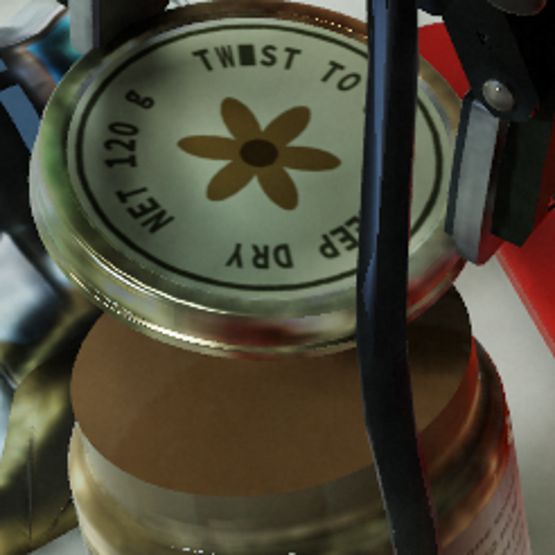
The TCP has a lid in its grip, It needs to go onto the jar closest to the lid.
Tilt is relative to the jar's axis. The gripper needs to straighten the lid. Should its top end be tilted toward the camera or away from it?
away
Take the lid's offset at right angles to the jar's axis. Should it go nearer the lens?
Yes
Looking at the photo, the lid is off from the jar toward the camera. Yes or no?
No
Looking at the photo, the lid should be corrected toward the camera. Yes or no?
Yes
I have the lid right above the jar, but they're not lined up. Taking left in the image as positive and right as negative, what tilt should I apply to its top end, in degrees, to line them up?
12°
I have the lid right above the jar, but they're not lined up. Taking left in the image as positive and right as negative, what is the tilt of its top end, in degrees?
-12°
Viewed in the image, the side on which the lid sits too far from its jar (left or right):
Right
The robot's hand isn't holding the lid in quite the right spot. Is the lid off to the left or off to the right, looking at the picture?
It's off to the right.
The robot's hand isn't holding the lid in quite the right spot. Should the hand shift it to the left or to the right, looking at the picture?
It should shift it to the left.
